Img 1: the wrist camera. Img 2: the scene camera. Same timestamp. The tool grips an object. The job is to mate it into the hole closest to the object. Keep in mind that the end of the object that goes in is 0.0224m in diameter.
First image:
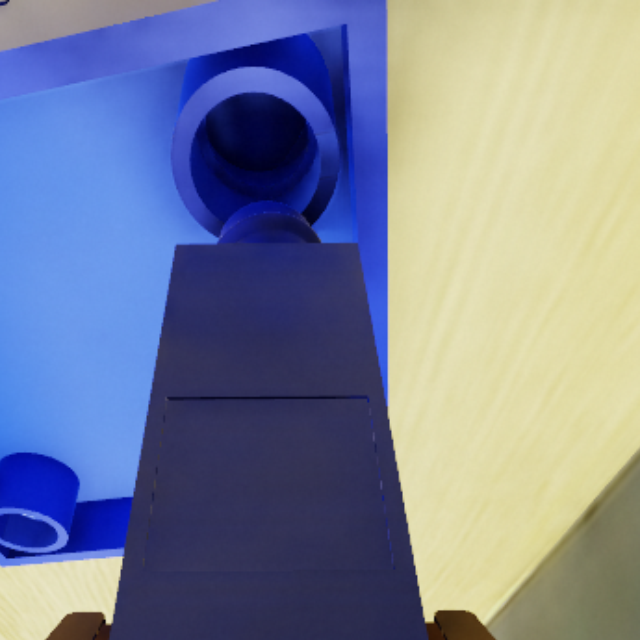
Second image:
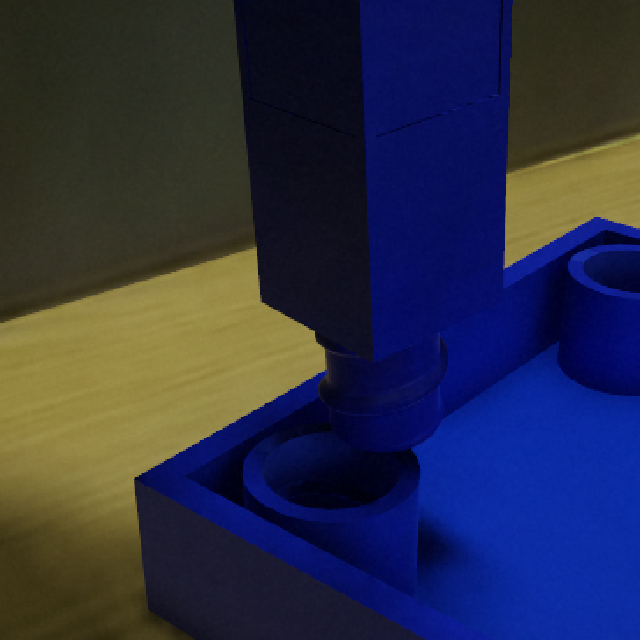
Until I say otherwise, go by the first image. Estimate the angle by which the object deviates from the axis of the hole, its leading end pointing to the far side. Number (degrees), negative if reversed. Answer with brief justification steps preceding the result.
If it were straight, the object would be seen about 32° from end-on
It's seen about 29° from end-on
Its tail end leans 32 - 29 = 3° to the near side, so its leading end points to the far side
Answer: +3

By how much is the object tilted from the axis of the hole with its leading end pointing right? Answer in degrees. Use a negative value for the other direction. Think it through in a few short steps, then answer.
Leading end at (266, 250)
50 mm back along its center line: (267, 420)
If it were straight, that would be at (264, 432)
The difference has a component of 2.1 px right
At about 6.29 px/mm, that's 2.1 / 6.29 = 0.3 mm
Its tail end leans asin(0.3 / 50) = 0° that way
Answer: 0

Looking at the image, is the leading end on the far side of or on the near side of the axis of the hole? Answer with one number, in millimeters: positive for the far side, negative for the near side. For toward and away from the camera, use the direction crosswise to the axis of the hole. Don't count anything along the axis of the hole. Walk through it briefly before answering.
The first image: leading end at (266, 250), hole at (255, 168)
The second image: leading end at (385, 423), hole at (331, 469)
Let g be the gap along the axis, d the offset away from the first image's camera, and s the offset to the right in the first image
s ≈ 2.5 mm
In the first image it looks 14.1 mm out along the axis: 0.43 g + 0.9 d - 0.02 s = 14.1
In the second image it looks 8.4 mm out along the axis: 0.83 g + 0.34 d + 0.44 s = 8.4
Solving: g = 2.9 mm, d = 14.3 mm
Answer: +14.3

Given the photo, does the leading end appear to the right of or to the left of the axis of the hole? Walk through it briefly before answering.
Leading end at (266, 250), hole at (255, 168)
Gap along the axis ≈ 2.9 mm
Pushed straight in, it lands at (266, 242)
Its miss has a component of 12.7 px right
Scale that way ≈ 5.03 px/mm
Offset = 12.7 / 5.03 = 2.5 mm
Answer: Right
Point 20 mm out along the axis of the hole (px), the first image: (253, 229)
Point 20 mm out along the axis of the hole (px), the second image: (331, 370)
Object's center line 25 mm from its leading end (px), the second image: (381, 302)
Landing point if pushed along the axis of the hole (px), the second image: (385, 436)

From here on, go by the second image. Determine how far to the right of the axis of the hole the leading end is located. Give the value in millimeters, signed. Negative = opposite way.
+9.6

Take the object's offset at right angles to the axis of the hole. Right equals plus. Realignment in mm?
-9.6 mm
